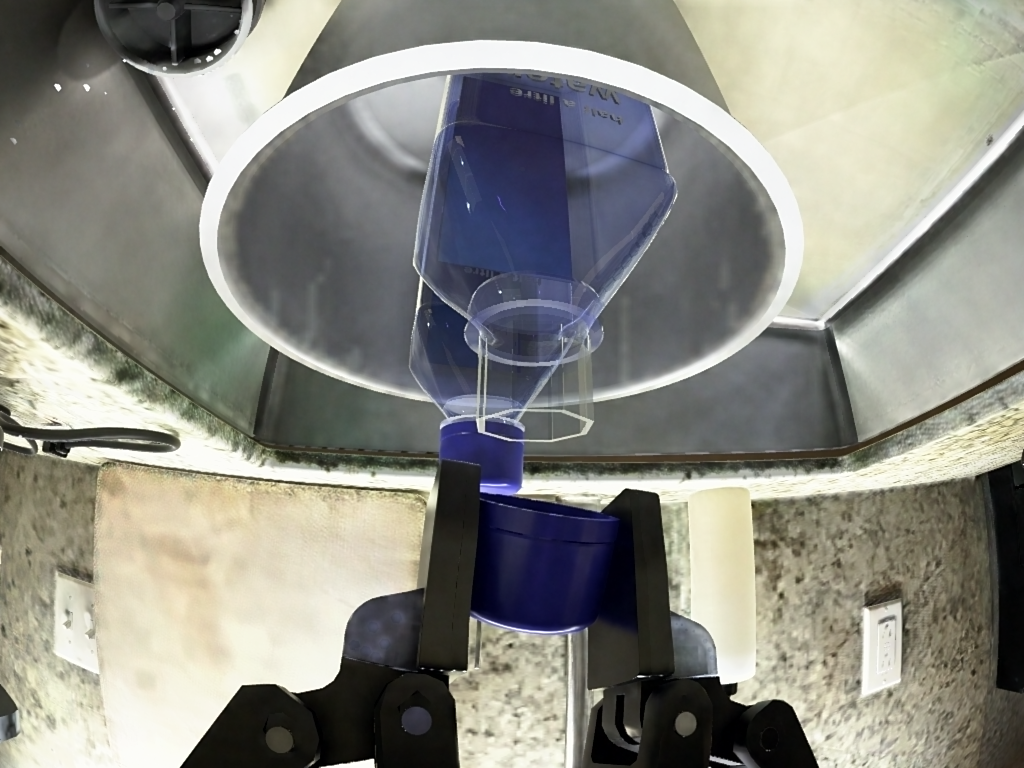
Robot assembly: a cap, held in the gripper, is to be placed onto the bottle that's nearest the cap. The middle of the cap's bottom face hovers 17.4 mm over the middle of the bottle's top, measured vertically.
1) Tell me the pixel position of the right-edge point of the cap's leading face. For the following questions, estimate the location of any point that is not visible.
(618, 518)
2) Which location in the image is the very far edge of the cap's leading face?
(543, 500)
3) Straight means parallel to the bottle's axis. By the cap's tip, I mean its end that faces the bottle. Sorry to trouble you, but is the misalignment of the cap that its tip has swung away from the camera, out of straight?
No
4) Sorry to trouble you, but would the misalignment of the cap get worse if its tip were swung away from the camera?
No
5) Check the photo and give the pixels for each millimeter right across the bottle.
4.7
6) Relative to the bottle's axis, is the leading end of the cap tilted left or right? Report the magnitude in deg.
Right, 10°
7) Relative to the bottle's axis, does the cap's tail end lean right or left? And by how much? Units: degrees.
Left, 10°
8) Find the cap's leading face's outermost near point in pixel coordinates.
(538, 512)
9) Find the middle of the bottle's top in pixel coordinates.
(533, 427)
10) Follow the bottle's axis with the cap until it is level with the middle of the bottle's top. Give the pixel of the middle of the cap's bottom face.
(541, 422)
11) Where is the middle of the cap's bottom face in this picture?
(541, 505)
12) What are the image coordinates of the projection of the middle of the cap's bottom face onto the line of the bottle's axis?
(533, 508)
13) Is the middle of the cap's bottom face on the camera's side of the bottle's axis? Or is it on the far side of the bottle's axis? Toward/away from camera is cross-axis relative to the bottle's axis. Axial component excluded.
Camera's side
